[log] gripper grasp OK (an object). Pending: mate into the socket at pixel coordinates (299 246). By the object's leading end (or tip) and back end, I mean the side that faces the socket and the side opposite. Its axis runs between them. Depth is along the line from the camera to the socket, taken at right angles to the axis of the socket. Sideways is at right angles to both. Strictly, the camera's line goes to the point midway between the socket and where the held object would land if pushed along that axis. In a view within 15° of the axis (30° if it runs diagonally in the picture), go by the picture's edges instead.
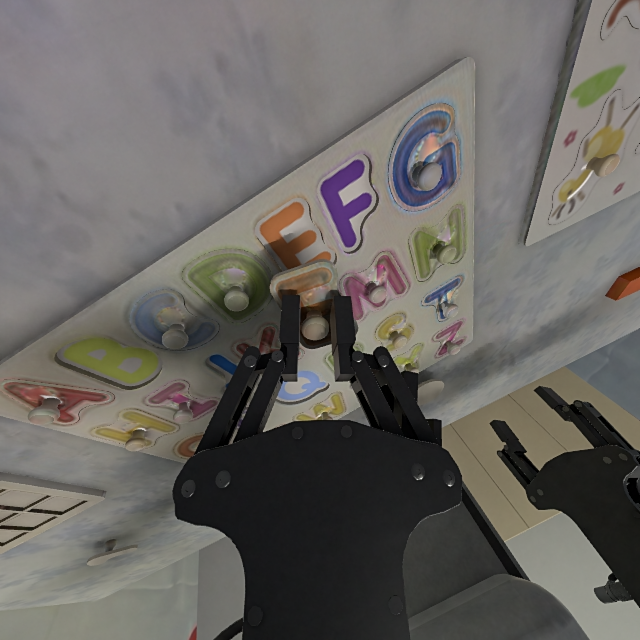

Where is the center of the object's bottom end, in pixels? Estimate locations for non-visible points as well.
(316, 307)
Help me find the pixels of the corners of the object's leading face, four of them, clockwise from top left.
(265, 278), (331, 252), (360, 331), (305, 348)
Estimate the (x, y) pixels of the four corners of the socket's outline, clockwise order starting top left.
(248, 228), (301, 190), (340, 262), (297, 291)
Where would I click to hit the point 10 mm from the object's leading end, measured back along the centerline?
(318, 319)
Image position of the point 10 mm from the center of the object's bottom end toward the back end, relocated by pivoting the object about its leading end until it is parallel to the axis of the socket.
(323, 320)
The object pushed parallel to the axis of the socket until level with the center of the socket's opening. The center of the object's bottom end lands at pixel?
(298, 272)
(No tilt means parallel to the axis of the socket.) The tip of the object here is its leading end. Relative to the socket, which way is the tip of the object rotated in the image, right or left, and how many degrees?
Right, 12 degrees
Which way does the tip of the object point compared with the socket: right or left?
Right
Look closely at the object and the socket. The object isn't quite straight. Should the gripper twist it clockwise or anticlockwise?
anticlockwise
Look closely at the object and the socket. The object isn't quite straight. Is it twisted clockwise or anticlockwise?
clockwise
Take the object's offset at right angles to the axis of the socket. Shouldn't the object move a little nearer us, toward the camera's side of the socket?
Yes
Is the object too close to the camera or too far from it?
Too far
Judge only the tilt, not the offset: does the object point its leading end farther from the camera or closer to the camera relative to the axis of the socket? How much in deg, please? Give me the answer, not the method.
9° farther
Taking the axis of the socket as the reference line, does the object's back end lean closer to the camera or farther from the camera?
closer
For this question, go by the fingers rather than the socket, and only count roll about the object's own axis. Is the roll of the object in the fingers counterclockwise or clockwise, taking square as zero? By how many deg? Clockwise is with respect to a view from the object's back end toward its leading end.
23° counterclockwise
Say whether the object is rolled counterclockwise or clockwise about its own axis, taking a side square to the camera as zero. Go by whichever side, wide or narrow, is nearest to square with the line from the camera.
counterclockwise
